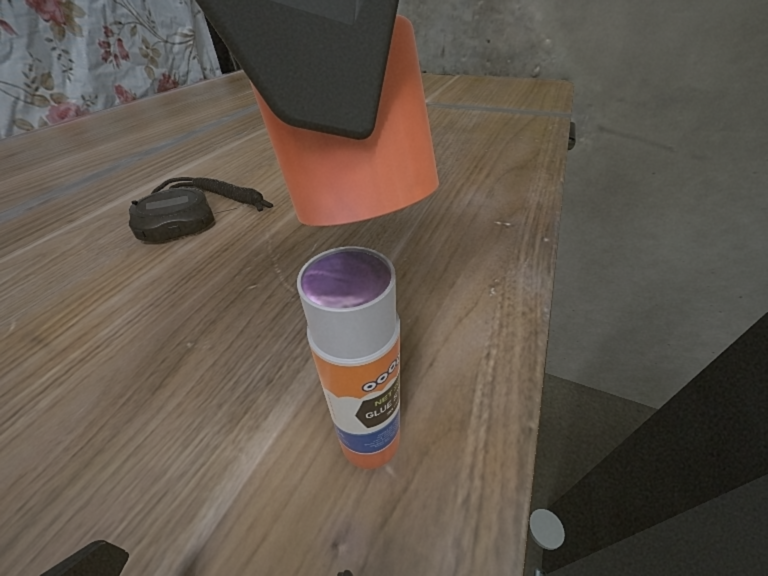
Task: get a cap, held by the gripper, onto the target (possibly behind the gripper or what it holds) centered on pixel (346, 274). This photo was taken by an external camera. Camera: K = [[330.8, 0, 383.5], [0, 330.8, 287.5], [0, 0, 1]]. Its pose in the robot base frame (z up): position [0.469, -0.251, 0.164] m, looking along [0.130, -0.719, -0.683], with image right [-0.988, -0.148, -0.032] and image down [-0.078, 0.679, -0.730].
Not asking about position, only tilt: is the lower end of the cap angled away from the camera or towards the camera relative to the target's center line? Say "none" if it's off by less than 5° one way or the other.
Towards

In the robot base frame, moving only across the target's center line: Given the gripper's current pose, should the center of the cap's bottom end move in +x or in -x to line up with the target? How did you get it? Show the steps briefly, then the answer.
Move right ≈ -6.4 mm, along [-0.96, -0.27, 0.00]
Move away from the camera ≈ 5.8 mm, along [0.27, -0.96, 0.00]
x: -6.4 × -0.96 + 5.8 × 0.27 = 7.7 mm
Final answer: +x

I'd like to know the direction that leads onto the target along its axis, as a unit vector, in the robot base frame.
[0.00, 0.00, -1.00]

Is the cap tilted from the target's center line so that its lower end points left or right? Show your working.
Lower end at (367,198)
10 mm back along its center line: (353,143)
If it were straight, that would be at (363,144)
The difference has a component of 9.6 px left
At about 5.79 px/mm, that's 9.6 / 5.79 = 1.7 mm
Its upper end leans asin(1.7 / 10) = 10° that way, so its lower end points right
Final answer: Right

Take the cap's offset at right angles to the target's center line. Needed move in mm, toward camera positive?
-5.8 mm

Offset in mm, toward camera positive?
5.8 mm

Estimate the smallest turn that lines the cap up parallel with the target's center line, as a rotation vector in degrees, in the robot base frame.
[-12, -13, 0]

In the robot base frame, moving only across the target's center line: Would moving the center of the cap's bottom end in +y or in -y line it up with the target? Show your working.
Move right ≈ -6.4 mm, along [-0.96, -0.27, 0.00]
Move away from the camera ≈ 5.8 mm, along [0.27, -0.96, 0.00]
y: -6.4 × -0.27 + 5.8 × -0.96 = -3.8 mm
Final answer: -y

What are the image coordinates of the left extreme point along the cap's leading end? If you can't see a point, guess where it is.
(299,216)

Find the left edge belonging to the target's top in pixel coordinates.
(296,280)

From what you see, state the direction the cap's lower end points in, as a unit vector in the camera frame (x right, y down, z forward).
[0.23, 0.85, 0.47]

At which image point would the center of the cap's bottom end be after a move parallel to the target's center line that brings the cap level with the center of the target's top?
(374,287)
